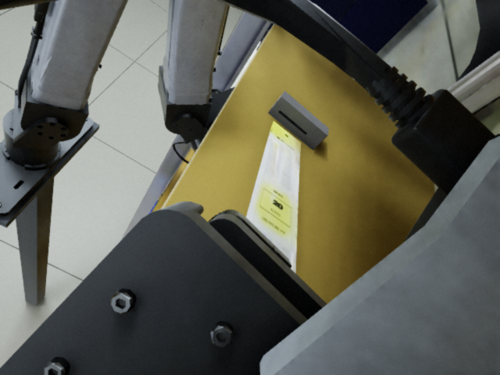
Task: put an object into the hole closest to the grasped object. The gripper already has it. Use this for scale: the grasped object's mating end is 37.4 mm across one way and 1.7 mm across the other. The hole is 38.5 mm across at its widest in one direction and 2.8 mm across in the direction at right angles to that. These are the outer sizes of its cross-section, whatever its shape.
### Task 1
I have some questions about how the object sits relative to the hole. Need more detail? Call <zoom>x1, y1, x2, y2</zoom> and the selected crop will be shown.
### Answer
<zoom>220, 90, 340, 210</zoom>
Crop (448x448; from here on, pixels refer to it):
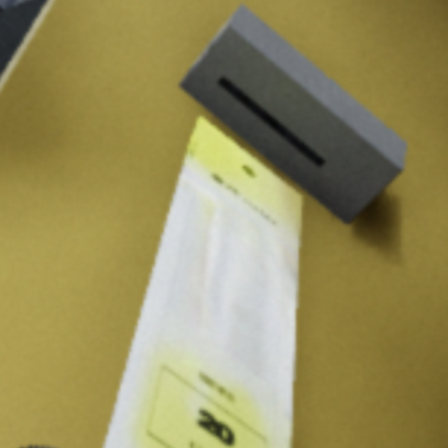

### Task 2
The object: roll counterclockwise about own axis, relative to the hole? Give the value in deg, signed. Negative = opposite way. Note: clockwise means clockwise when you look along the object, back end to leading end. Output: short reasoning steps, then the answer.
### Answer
Across its leading end, its midline runs from [198, 117] to [301, 197]
Matched to the hole, that would run from [198, 117] to [301, 198]
So it's rolled about 0°
Answer: 0

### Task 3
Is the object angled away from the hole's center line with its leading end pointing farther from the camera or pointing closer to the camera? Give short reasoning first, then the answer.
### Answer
If it were straight, the object would be seen about 22° from end-on
It's seen about 20° from end-on
Its back end leans 22 - 20 = 2° closer to the camera, so its leading end points farther from the camera
Answer: Farther

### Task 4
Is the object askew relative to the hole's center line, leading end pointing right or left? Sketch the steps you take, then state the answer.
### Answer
Leading end at [250, 157]
50 mm back along its center line: [240, 227]
If it were straight, that would be at [221, 228]
The difference has a component of 17.1 px right
At about 4.07 px/mm, that's 17.1 / 4.07 = 4.2 mm
Its back end leans asin(4.2 / 50) = 5° that way, so its leading end points left
Answer: Left

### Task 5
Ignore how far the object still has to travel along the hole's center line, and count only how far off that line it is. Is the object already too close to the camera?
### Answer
No
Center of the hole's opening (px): [271, 122]
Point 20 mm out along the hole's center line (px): [262, 145]
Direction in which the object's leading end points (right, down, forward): [0.15, -0.48, 0.86]
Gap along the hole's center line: 13.0 mm
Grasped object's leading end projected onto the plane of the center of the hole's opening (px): [257, 142]
